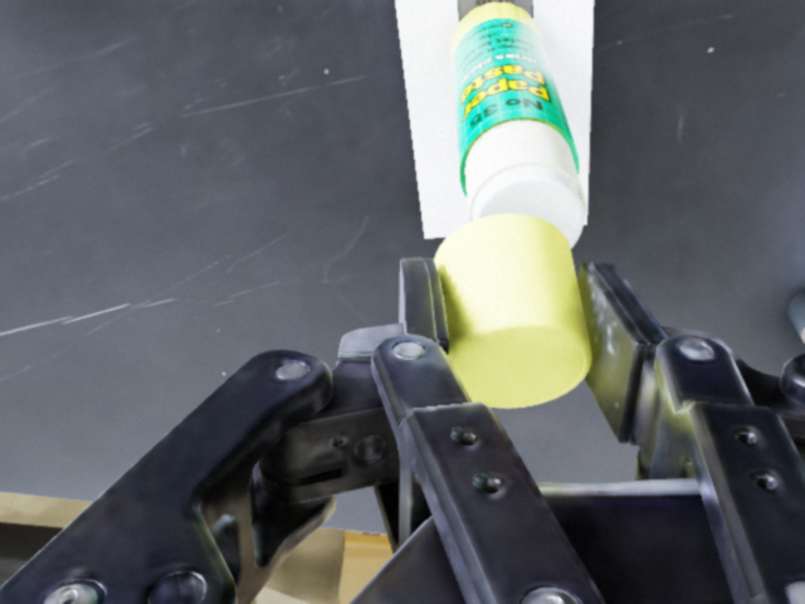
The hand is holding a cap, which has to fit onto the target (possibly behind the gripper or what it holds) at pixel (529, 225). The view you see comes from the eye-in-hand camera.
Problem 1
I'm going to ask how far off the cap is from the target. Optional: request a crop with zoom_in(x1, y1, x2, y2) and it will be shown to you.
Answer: zoom_in(380, 110, 660, 390)
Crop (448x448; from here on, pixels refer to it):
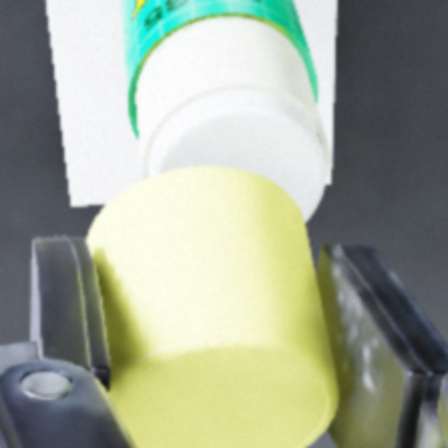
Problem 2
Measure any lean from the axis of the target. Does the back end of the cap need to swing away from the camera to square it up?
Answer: No
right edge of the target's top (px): (327, 170)
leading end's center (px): (195, 244)
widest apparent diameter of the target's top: 178 px
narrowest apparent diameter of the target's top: 144 px
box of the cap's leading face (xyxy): [86, 165, 304, 313]
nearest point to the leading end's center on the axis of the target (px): (244, 218)
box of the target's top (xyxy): [151, 108, 327, 256]
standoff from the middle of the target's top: 8.2 mm
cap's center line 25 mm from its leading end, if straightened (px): (210, 362)
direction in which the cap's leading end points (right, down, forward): [-0.02, -0.77, 0.64]
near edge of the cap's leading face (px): (181, 167)
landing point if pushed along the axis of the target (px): (190, 211)
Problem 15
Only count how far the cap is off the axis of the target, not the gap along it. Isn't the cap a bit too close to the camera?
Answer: No
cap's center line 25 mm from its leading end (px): (215, 390)
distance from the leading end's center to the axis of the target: 7.8 mm
